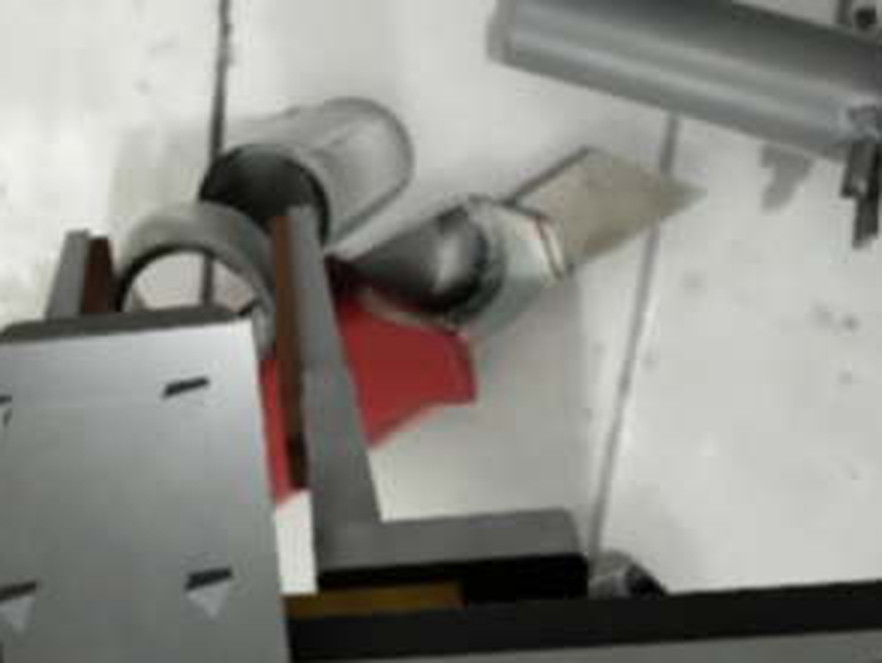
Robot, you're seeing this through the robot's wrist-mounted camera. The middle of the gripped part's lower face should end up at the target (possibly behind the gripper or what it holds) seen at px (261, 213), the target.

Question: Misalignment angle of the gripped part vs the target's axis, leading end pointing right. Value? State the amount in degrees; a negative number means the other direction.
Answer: -21
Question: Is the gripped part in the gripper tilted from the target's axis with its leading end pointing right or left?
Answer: left
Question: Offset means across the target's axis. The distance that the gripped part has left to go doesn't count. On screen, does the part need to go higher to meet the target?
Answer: Yes
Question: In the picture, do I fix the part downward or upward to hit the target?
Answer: Fix it upward in the picture.
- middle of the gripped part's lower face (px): x=198, y=271
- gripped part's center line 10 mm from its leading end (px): x=195, y=295
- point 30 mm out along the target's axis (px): x=192, y=265
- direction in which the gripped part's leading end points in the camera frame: [0.09, -0.37, 0.93]
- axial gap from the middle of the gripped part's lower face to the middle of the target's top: 1.77 cm
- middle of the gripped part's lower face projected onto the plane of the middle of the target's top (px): x=238, y=240
